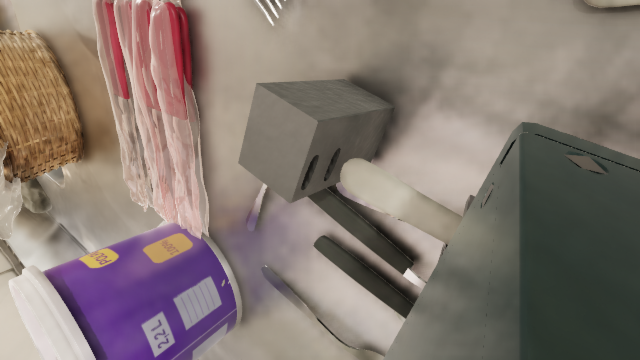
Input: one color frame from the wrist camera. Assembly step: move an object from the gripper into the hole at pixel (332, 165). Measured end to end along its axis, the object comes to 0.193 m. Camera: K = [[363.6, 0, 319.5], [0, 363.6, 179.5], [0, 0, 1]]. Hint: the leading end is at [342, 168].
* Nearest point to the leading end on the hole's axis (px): [345, 173]
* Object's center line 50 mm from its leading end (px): [434, 219]
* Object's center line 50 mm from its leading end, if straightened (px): [429, 226]
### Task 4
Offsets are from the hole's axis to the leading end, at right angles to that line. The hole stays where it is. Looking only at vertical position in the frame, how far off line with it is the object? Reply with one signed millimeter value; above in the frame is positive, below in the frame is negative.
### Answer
+1.4 mm
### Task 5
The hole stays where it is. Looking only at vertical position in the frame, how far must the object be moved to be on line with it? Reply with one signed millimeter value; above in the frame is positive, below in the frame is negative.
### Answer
-1.4 mm
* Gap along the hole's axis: 8.9 mm
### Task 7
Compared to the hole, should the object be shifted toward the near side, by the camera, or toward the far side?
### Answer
Toward the far side, 7.5 mm.
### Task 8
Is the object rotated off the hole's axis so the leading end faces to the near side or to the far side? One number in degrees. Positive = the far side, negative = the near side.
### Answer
-1.4
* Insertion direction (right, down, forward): [-0.74, -0.53, 0.42]
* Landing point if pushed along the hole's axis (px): [328, 159]
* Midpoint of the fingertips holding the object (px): [482, 231]
